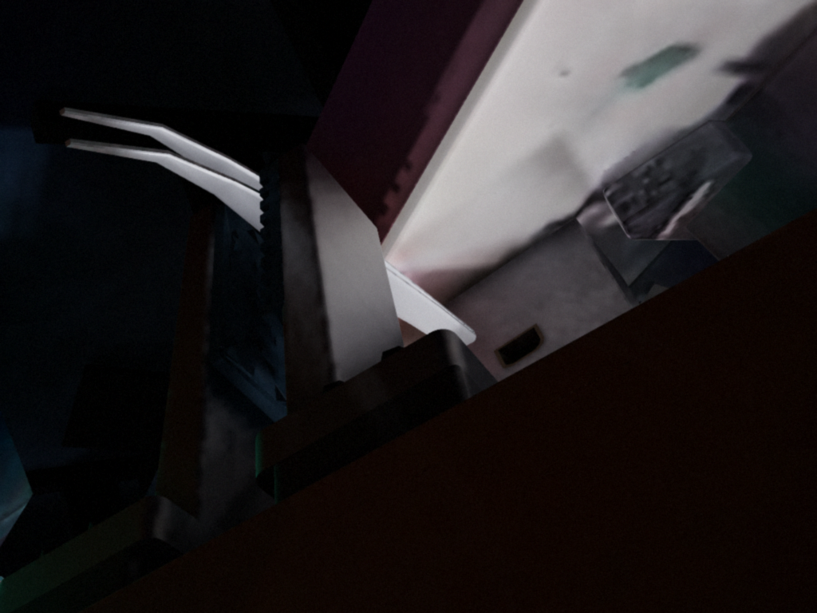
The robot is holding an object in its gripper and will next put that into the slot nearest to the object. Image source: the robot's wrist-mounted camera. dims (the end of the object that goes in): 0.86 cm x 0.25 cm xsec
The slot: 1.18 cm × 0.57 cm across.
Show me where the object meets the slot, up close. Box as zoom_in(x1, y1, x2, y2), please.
zoom_in(380, 250, 580, 450)
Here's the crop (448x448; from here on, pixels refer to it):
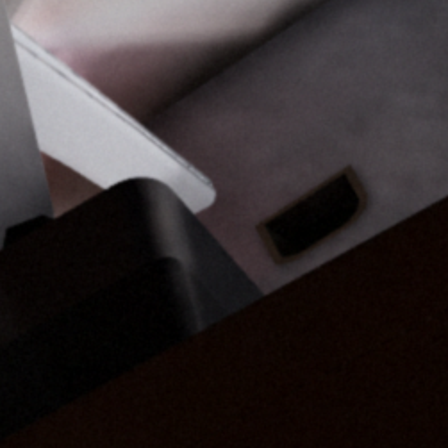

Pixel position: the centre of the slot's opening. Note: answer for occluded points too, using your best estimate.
[314, 218]

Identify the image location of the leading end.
[190, 206]

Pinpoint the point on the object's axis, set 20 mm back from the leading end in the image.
[121, 161]

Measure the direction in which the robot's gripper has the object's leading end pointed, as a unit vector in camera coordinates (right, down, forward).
[0.44, 0.28, 0.85]

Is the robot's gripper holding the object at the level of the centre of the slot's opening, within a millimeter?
no

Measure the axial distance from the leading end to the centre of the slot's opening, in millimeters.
12.8

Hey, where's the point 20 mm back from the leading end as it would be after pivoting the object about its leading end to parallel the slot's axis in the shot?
[118, 158]

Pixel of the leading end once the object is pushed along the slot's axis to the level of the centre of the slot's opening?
[232, 234]

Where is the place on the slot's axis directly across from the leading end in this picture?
[276, 189]

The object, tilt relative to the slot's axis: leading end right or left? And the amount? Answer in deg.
1° left

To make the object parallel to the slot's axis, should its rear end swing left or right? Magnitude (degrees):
1° left

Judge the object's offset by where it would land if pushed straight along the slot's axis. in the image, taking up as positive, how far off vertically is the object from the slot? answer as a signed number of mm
-0.6 mm

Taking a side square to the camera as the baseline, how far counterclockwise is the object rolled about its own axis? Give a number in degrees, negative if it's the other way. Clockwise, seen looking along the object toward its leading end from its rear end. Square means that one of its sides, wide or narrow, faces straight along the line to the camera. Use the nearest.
-33

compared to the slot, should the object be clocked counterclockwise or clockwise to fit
counterclockwise

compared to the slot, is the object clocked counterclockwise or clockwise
clockwise

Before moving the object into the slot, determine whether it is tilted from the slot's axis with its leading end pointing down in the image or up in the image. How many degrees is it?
1° up

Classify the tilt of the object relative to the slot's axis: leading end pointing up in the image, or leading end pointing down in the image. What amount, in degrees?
1° up
